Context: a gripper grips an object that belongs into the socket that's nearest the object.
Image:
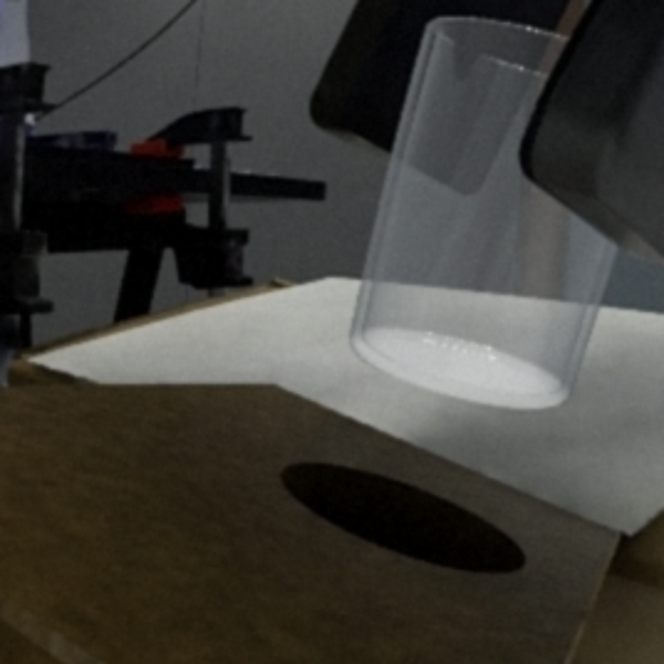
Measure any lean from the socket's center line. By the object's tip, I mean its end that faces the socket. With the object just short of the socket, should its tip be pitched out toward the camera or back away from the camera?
Out toward the camera
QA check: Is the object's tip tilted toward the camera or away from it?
The tip is tilted 8° away from the camera.
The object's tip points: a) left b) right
b
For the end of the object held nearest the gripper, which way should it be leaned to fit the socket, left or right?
right
